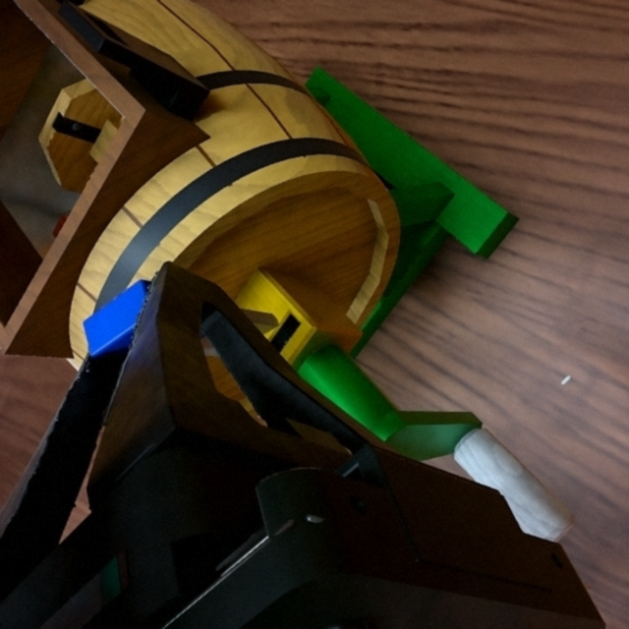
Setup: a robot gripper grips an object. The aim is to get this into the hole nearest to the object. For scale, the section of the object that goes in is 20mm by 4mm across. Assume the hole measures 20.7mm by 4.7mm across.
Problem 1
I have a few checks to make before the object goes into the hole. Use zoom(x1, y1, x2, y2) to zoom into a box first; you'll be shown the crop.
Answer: zoom(60, 220, 350, 510)
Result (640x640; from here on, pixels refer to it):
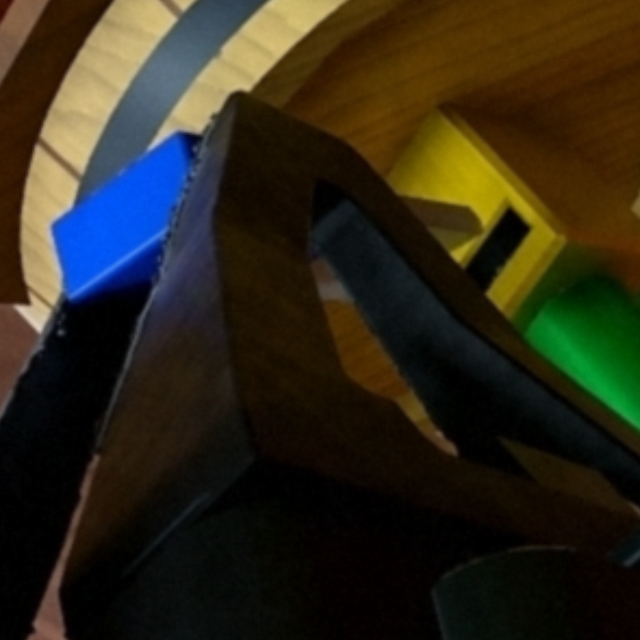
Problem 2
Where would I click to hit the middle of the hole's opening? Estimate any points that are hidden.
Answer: (474, 275)
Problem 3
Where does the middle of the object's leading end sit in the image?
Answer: (431, 257)
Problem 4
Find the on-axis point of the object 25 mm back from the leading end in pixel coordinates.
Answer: (295, 240)
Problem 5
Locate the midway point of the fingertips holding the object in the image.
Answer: (205, 208)
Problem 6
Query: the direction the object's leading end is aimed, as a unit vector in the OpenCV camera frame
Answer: [0.56, 0.10, 0.82]
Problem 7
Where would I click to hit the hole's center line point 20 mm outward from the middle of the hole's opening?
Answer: (378, 264)
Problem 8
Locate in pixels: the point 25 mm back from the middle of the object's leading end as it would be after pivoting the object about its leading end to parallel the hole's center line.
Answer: (293, 241)
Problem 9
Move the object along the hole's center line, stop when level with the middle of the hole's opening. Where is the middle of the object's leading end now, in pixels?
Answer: (502, 265)
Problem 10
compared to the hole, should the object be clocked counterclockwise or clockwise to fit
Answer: counterclockwise
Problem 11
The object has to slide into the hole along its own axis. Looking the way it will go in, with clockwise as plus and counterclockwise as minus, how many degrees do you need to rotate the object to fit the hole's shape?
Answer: -23°
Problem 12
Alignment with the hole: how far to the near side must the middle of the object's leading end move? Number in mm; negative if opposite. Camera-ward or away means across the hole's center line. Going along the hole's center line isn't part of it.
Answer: -4.5
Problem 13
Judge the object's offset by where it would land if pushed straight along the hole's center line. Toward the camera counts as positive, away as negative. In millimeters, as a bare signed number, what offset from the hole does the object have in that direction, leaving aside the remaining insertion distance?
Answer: 4.5
